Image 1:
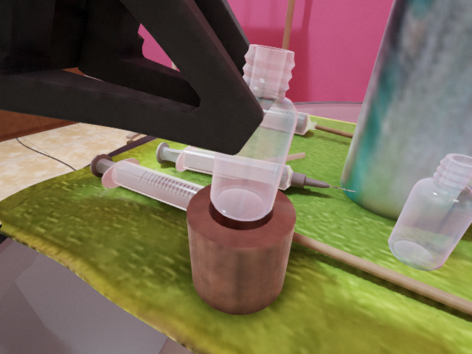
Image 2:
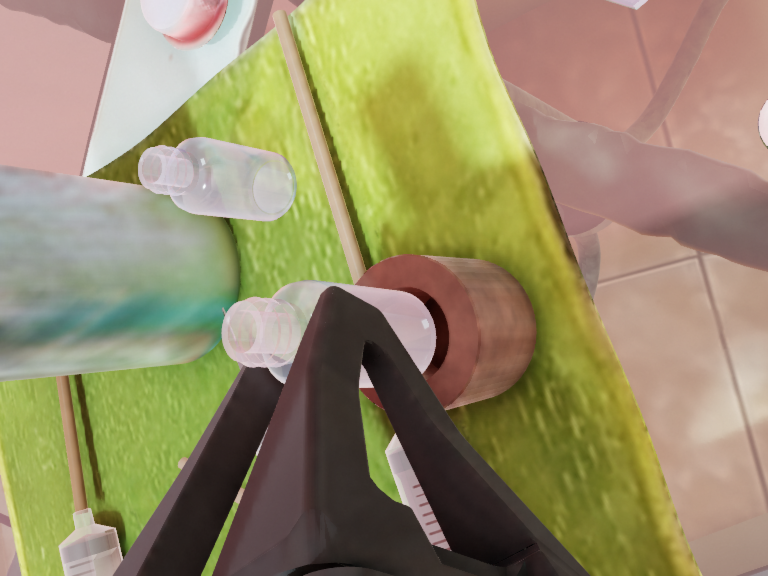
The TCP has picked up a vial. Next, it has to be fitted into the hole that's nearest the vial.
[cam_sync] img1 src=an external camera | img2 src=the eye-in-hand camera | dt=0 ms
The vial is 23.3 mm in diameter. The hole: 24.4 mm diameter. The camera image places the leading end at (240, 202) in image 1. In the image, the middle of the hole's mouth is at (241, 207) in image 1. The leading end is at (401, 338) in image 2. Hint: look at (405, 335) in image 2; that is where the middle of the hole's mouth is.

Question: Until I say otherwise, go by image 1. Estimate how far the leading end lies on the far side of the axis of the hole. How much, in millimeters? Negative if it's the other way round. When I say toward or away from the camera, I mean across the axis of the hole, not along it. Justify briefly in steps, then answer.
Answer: Image 1: leading end at (240, 202), hole at (241, 207)
Image 2: leading end at (401, 338), hole at (405, 335)
Let g be the gap along the axis, d the offset away from image 1's camera, and s the offset to the right in image 1
s ≈ -0.2 mm
In image 1 it looks 1.7 mm out along the axis: 0.78 g + 0.62 d = 1.7
In image 2 it looks 0.6 mm across the axis (down is positive): 0.65 d - 0.76 s = 0.6
Solving: g = 1.6 mm, d = 0.7 mm
Final answer: 0.7
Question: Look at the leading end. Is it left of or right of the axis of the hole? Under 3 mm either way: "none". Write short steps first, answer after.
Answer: Leading end at (240, 202), hole at (241, 207)
Gap along the axis ≈ 1.6 mm
Pushed straight in, it lands at (240, 206)
Its miss has a component of 0.6 px left
Scale that way ≈ 2.67 px/mm
Offset = 0.6 / 2.67 = 0.2 mm
Final answer: none
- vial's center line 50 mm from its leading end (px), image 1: (270, 56)
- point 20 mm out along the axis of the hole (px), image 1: (243, 159)
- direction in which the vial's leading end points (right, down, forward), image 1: [-0.15, 0.84, 0.52]
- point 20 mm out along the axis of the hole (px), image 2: (360, 340)
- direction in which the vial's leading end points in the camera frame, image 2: [0.61, 0.08, 0.79]
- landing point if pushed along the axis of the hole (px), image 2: (404, 338)
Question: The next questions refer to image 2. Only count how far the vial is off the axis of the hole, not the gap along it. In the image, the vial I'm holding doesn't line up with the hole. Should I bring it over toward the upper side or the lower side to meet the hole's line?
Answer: upper
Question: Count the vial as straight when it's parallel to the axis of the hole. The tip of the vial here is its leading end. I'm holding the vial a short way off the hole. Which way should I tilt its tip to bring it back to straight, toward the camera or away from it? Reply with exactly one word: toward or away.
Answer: away
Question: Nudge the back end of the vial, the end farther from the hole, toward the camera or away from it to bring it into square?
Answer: Toward the camera
